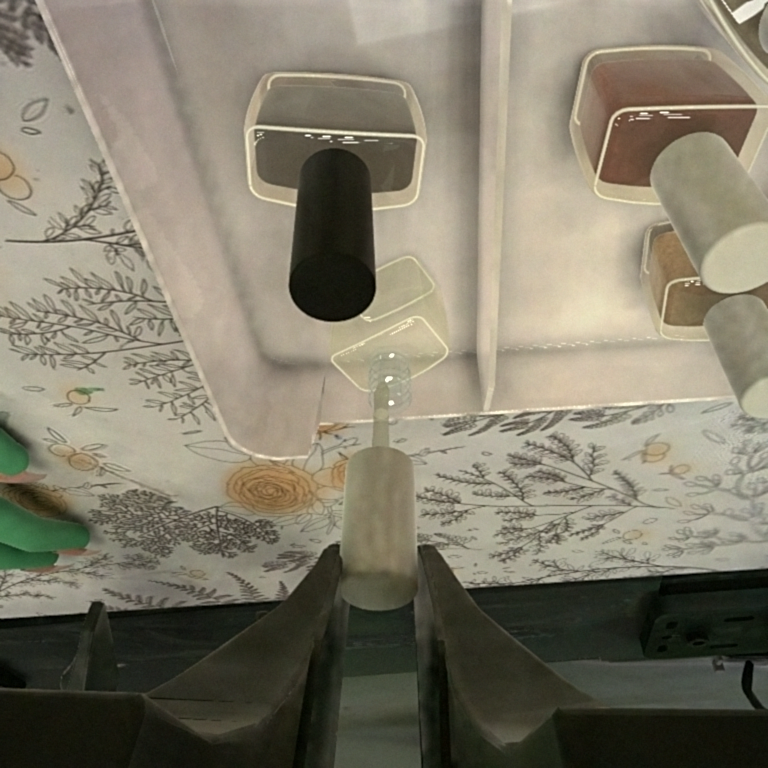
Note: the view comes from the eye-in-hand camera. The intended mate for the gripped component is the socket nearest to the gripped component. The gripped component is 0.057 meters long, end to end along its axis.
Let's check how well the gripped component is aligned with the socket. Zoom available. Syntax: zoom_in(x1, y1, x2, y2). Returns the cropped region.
zoom_in(300, 290, 500, 490)
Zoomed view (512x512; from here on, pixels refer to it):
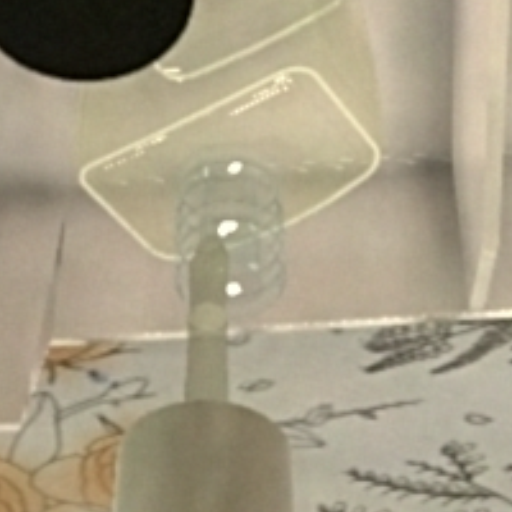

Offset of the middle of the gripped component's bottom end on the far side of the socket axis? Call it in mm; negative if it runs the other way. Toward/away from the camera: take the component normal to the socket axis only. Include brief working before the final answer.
Leading end at (209, 243), socket at (231, 287)
Gap along the axis ≈ 0.5 mm
Pushed straight in, it lands at (209, 240)
Its miss has a component of 47.9 px closer to the camera
Scale that way ≈ 6.59 px/mm
Offset = 47.9 / 6.59 = 7.3 mm
So: -7.3

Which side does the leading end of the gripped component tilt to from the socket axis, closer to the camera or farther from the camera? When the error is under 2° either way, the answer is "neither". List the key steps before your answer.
If it were straight, the gripped component would be seen about 48° from end-on
It's seen about 44° from end-on
Its tail end leans 48 - 44 = 4° closer to the camera, so its leading end points farther from the camera
So: Farther

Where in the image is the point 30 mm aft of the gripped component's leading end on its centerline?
(204, 483)

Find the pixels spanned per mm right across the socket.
9.8

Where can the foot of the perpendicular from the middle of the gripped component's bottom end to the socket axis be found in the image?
(231, 291)

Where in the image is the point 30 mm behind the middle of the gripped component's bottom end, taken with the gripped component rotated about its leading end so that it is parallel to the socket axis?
(210, 499)

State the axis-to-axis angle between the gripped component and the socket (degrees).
4°
